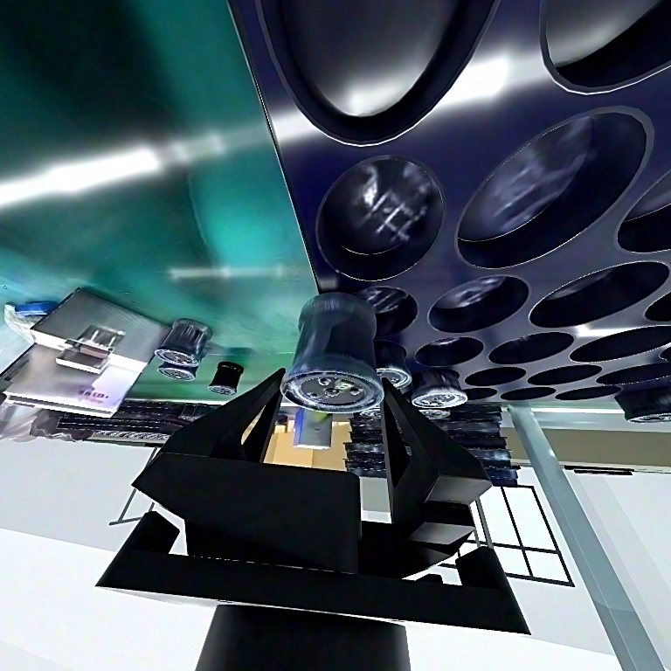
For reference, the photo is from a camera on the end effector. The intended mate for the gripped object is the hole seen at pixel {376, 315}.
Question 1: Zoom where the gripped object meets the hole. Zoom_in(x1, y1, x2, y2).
zoom_in(230, 180, 530, 480)
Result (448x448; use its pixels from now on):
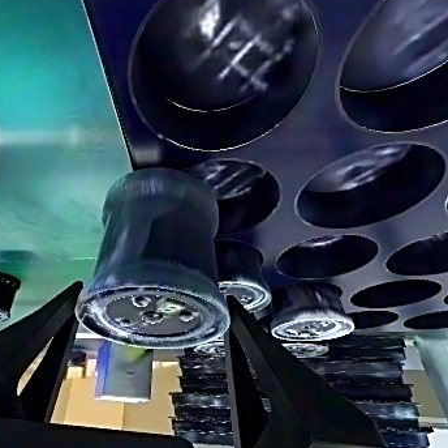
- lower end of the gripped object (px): (160, 212)
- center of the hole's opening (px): (218, 203)
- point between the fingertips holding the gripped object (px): (154, 296)
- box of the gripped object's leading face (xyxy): [104, 166, 217, 246]
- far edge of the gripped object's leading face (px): (164, 246)
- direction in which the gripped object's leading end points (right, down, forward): [0.06, -0.77, 0.64]
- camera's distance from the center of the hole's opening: 19.0 cm
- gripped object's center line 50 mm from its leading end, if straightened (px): (156, 286)
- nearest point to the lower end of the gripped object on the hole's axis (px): (219, 213)
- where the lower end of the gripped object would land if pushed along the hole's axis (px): (161, 202)
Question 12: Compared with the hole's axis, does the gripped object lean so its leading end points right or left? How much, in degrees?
0 degrees
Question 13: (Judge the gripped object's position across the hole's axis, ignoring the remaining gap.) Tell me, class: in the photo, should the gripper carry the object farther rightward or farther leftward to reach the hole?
It should carry it farther rightward.
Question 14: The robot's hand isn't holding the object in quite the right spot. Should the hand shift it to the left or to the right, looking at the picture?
It should shift it to the right.
